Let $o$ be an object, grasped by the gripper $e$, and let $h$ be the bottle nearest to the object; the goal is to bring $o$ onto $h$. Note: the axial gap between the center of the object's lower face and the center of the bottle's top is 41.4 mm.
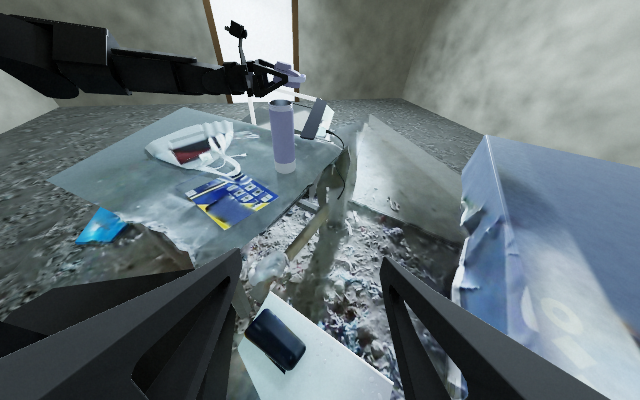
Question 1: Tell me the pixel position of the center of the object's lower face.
(286, 84)
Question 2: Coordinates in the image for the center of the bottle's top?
(280, 102)
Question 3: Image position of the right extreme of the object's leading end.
(299, 87)
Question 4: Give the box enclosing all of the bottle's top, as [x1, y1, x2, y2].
[268, 99, 292, 106]
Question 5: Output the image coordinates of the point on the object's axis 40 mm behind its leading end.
(288, 66)
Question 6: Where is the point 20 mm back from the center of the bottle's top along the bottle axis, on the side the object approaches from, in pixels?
(279, 94)
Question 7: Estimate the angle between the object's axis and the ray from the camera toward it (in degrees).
80°
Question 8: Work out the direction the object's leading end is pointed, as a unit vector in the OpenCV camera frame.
[-0.23, 0.75, 0.62]
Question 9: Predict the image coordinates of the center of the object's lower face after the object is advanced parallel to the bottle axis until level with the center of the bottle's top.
(287, 101)
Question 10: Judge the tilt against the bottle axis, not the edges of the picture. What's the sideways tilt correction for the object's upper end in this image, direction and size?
Left, 10°
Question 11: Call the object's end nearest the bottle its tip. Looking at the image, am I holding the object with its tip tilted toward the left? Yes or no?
Yes
